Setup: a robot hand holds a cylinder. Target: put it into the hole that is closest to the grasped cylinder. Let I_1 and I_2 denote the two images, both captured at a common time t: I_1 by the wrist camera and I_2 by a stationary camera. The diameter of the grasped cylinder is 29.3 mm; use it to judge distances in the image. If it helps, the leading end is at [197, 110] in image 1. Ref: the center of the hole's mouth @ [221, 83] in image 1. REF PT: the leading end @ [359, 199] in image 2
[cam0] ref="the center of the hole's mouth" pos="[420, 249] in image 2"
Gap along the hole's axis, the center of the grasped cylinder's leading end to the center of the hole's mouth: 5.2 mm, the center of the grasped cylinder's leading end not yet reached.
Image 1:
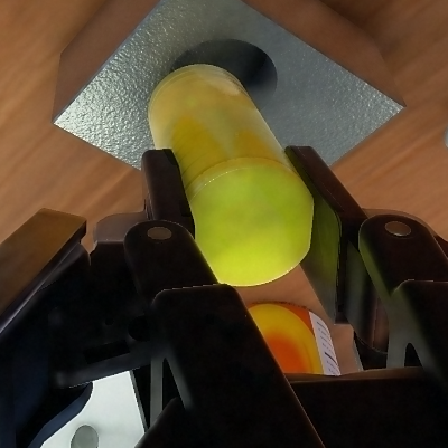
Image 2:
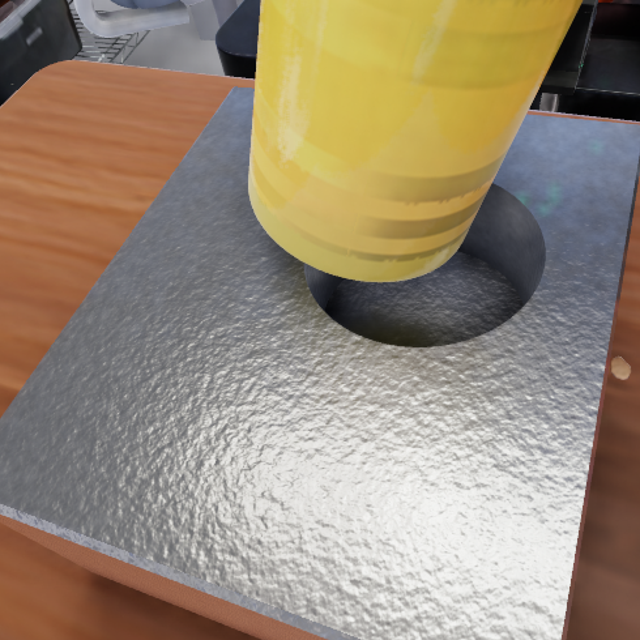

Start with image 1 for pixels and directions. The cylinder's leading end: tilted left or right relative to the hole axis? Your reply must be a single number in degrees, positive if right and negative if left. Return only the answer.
-8
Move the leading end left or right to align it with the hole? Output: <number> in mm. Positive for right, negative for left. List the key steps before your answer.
Leading end at [197, 110], hole at [221, 83]
Gap along the axis ≈ 5.2 mm
Pushed straight in, it lands at [196, 99]
Its miss has a component of 27.0 px left
Scale that way ≈ 3.45 px/mm
Offset = 27.0 / 3.45 = 7.8 mm
So: 7.8
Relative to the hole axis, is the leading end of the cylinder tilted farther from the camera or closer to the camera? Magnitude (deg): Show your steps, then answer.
If it were straight, the cylinder would be seen about 41° from end-on
It's seen about 26° from end-on
Its rear end leans 41 - 26 = 15° closer to the camera, so its leading end points farther from the camera
So: farther, 15 degrees
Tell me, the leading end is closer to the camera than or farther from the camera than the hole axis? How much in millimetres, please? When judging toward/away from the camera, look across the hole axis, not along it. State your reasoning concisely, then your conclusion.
Image 1: leading end at [197, 110], hole at [221, 83]
Image 2: leading end at [359, 199], hole at [420, 249]
Let g be the gap along the axis, d the offset away from image 1's camera, and s the offset to the right in image 1
s ≈ -7.8 mm
In image 1 it looks 6.8 mm out along the axis: 0.63 g + 0.77 d + 0.02 s = 6.8
In image 2 it looks 6.8 mm out along the axis: 0.69 g - 0.36 d - 0.63 s = 6.8
Solving: g = 5.2 mm, d = 4.8 mm
So: farther, 4.8 mm
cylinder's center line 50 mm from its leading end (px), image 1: [237, 202]
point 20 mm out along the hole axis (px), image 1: [229, 130]
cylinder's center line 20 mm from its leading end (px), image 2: [399, 52]
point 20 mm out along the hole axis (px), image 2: [419, 116]
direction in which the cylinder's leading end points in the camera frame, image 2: [-0.17, 0.52, 0.83]
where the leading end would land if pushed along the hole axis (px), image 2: [362, 228]
